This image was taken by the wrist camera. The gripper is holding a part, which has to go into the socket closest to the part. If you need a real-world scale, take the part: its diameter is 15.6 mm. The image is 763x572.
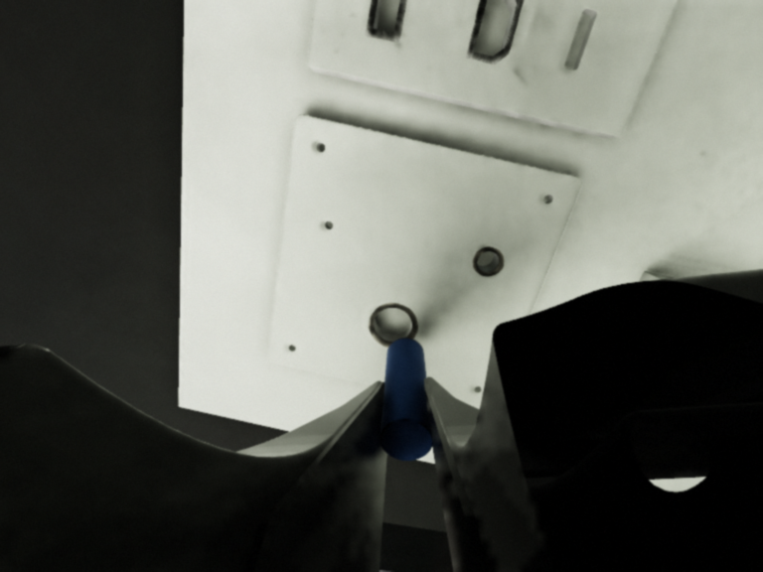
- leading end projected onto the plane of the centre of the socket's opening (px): [405, 340]
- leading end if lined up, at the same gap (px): [391, 337]
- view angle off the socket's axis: 26°
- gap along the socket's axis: 11.5 mm

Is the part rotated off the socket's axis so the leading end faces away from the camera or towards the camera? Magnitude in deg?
0°
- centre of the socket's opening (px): [392, 325]
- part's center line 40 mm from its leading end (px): [406, 419]

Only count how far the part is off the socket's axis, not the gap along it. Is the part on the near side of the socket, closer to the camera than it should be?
No

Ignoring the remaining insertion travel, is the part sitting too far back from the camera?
Yes.
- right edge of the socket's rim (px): [412, 326]
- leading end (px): [405, 353]
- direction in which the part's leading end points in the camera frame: [0.06, -0.34, 0.94]
